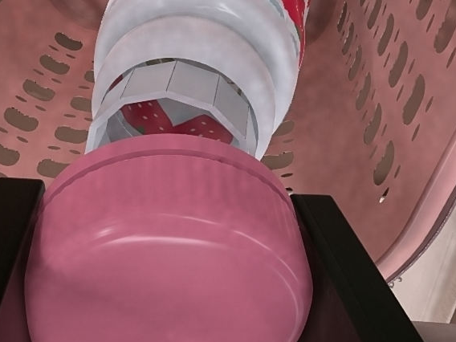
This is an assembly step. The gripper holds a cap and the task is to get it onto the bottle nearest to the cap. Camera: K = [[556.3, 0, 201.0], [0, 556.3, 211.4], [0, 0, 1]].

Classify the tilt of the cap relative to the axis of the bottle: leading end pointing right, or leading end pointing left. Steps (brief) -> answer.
Leading end at (167, 241)
10 mm back along its center line: (168, 291)
If it were straight, that would be at (156, 289)
The difference has a component of 12.7 px right
At about 7.05 px/mm, that's 12.7 / 7.05 = 1.8 mm
Its back end leans asin(1.8 / 10) = 10° that way, so its leading end points left
Answer: Left

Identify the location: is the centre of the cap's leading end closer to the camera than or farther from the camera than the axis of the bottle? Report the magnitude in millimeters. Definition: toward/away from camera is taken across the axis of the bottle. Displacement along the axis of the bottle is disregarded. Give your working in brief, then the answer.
Leading end at (167, 241), bottle at (167, 169)
Gap along the axis ≈ 27.4 mm
Pushed straight on, it lands at (190, 146)
Its miss has a component of 28.5 px closer to the camera
Scale that way ≈ 4.17 px/mm
Offset = 28.5 / 4.17 = 6.8 mm
Answer: Closer, 6.8 mm

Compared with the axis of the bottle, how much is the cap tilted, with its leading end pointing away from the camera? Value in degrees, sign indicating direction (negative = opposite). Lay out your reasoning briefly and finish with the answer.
If it were straight, the cap would be seen about 44° from end-on
It's seen about 45° from end-on
Its back end leans 45 - 44 = 1° farther from the camera, so its leading end points closer to the camera
Answer: -1

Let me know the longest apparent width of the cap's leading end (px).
261 px

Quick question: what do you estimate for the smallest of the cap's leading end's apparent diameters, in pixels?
186 px

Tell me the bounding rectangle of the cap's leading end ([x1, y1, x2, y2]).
[34, 133, 295, 320]

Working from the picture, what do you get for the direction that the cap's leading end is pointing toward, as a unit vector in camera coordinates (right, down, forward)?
[-0.06, -0.67, 0.74]
